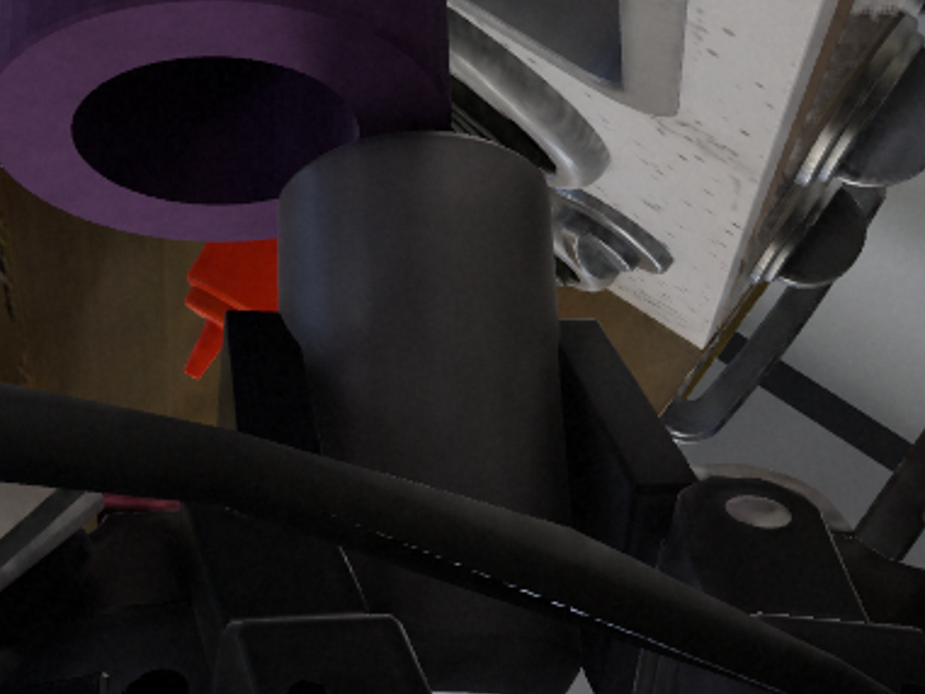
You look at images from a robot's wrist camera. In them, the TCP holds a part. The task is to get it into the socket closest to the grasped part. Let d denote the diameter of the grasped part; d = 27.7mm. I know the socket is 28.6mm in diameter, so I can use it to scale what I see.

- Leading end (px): (411, 187)
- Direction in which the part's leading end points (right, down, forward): [0.02, -0.94, 0.35]
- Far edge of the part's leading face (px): (405, 245)
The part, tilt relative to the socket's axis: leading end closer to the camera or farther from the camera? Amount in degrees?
1° closer
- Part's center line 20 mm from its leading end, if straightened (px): (416, 366)
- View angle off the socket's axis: 59°
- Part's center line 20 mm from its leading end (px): (418, 367)
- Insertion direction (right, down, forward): [0.03, -0.93, 0.36]
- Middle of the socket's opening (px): (214, 136)
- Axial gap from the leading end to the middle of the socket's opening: 1 mm
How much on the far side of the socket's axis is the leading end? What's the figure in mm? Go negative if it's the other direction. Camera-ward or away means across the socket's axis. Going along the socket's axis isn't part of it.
9
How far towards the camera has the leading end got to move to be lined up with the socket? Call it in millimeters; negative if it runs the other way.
9
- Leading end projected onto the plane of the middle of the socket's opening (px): (411, 176)
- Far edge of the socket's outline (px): (222, 205)
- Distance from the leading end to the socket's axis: 22 mm
